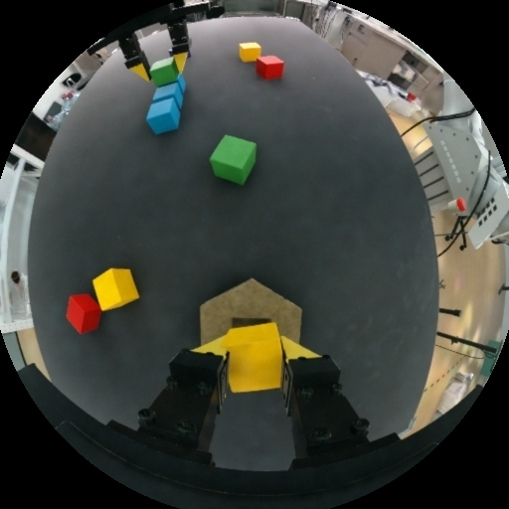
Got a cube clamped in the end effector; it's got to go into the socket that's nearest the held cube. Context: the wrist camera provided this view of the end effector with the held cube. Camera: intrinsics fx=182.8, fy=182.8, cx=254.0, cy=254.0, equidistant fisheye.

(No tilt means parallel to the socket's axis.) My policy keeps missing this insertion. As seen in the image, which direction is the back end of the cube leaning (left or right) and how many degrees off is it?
Left, 4 degrees
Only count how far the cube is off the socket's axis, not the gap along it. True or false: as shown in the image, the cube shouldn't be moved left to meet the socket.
False
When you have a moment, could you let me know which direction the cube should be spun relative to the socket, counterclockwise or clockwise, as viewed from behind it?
Clockwise
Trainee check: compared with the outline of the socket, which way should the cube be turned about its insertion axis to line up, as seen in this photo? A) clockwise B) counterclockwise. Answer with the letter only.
A
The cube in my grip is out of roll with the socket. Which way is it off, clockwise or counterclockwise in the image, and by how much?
Counterclockwise, by 12°.
